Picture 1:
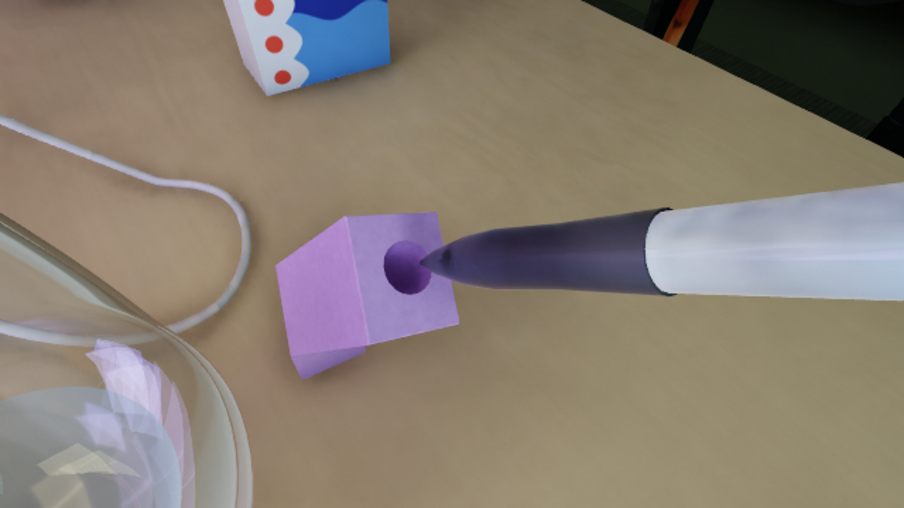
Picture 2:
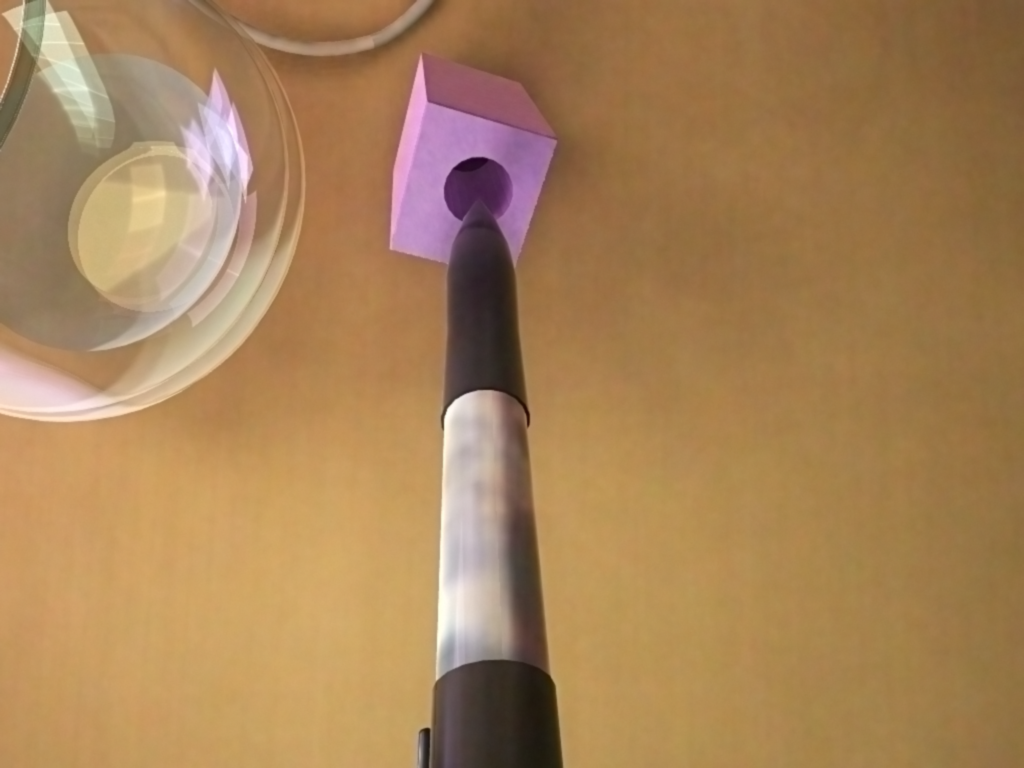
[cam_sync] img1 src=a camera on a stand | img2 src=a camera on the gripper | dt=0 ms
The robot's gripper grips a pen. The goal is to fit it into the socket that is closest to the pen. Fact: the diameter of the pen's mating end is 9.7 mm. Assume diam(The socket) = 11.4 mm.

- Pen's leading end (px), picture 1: [422, 262]
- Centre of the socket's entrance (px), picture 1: [408, 267]
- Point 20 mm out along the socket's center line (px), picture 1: [465, 245]
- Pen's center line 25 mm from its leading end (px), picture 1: [509, 258]
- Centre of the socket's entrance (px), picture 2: [478, 191]
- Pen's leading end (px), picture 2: [478, 204]
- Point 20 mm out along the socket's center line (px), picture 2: [489, 233]
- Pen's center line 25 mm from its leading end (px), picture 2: [481, 291]
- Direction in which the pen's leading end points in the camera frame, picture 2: [-0.05, -0.64, 0.76]
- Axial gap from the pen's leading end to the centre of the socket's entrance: 6.2 mm
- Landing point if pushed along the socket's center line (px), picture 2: [475, 192]
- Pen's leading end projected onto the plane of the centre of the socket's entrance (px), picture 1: [407, 268]

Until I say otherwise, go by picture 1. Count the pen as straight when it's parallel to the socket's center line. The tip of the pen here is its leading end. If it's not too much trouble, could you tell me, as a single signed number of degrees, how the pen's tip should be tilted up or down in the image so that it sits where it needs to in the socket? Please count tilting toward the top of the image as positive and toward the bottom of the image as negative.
-10°

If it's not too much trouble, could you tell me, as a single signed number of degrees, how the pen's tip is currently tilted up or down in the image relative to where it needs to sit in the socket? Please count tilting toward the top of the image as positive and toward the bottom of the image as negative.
+10°
